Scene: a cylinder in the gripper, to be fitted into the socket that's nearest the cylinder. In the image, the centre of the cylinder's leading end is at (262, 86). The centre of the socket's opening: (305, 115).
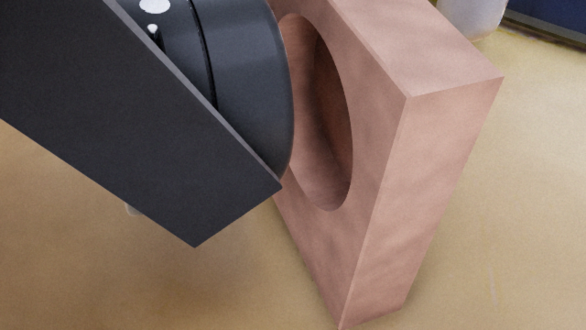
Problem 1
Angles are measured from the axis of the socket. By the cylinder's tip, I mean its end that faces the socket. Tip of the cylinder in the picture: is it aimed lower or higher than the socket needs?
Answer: lower

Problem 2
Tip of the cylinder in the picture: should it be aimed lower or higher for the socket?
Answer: higher
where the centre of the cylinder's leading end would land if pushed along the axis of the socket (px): (298, 79)
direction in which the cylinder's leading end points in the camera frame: [0.93, -0.17, 0.32]
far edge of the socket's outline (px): (275, 118)

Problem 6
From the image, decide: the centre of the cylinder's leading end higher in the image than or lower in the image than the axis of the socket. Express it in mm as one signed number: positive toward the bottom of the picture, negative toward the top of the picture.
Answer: -10.2

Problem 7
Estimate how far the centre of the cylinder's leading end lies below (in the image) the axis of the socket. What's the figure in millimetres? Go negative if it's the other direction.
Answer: -10.2
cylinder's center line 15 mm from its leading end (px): (208, 93)

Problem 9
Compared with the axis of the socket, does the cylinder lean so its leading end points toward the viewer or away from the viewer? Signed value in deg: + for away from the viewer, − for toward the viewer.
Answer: 0
